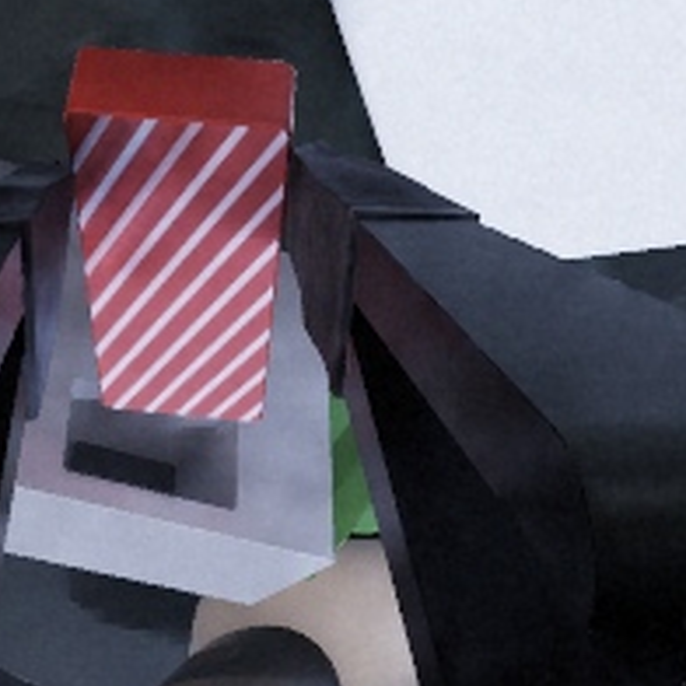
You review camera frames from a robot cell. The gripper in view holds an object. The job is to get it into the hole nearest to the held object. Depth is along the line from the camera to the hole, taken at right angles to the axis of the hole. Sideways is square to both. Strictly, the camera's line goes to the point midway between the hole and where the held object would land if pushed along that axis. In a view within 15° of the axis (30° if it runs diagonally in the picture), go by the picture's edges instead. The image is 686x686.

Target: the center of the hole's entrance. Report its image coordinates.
(154, 444)
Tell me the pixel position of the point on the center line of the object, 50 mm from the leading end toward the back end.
(182, 213)
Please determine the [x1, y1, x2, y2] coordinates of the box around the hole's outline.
[62, 376, 238, 511]
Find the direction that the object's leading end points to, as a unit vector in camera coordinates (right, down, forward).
[0.02, 0.64, 0.77]
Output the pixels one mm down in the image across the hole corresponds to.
6.4
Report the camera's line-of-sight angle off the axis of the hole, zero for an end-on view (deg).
33.2 degrees
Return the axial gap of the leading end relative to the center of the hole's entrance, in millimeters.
10.4 mm
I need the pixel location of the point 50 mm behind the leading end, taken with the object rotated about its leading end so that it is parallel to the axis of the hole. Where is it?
(361, 243)
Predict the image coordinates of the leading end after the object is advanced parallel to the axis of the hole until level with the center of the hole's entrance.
(155, 410)
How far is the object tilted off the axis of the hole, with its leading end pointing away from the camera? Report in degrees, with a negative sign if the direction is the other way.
+20.2
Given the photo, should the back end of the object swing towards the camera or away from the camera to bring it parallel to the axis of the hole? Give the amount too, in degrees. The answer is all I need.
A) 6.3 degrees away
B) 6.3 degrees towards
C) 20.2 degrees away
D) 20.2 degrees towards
C
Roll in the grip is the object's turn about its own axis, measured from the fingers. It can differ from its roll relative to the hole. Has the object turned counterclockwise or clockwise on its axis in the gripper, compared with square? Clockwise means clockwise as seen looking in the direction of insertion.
Clockwise
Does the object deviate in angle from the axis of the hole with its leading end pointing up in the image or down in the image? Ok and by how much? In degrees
Down, 19.3 degrees
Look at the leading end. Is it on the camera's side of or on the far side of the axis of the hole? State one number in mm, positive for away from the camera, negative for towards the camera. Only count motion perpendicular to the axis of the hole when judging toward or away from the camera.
+3.9
